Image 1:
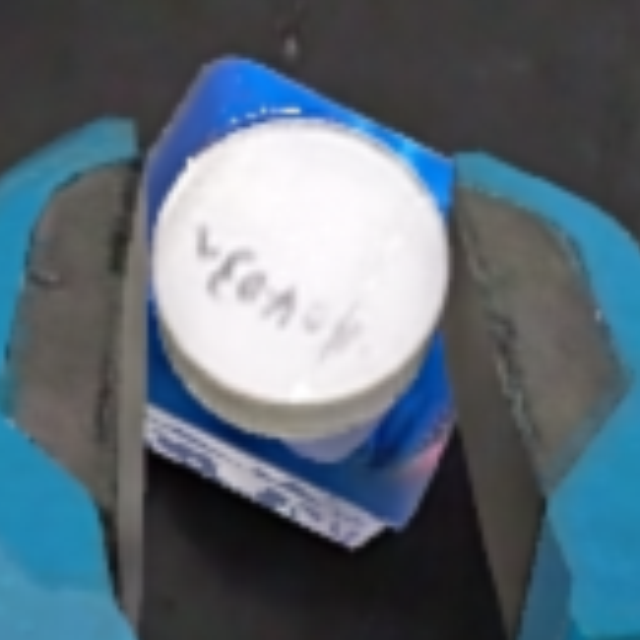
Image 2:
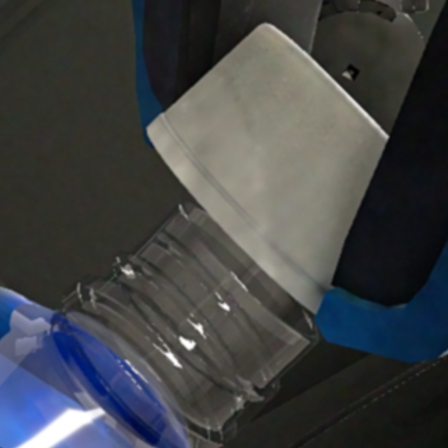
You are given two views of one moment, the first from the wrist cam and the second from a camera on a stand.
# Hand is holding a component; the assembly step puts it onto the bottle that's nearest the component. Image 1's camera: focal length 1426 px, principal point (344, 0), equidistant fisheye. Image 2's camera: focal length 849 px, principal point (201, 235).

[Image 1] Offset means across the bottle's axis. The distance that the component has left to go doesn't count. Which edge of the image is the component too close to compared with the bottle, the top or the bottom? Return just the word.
bottom
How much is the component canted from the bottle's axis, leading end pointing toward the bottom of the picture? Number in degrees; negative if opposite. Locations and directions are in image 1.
1
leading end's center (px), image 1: (297, 299)
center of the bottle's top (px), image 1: (285, 207)
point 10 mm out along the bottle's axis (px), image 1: (285, 188)
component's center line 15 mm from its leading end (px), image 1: (298, 274)
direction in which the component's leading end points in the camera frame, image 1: [-0.04, 0.42, 0.90]
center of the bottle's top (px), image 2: (251, 266)
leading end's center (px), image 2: (241, 223)
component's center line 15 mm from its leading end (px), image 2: (313, 154)
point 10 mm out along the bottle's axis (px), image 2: (293, 226)
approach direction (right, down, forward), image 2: [-0.70, 0.69, 0.17]
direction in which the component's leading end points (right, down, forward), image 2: [-0.71, 0.69, 0.15]
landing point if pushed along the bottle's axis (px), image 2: (214, 249)
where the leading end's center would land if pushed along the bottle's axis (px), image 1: (297, 307)
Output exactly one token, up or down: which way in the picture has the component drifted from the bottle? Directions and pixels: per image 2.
up
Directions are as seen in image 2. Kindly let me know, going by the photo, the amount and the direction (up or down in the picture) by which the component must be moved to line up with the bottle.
Down, 6.1 mm
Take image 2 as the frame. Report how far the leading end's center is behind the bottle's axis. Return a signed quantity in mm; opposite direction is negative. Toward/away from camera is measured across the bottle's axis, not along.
-14.4
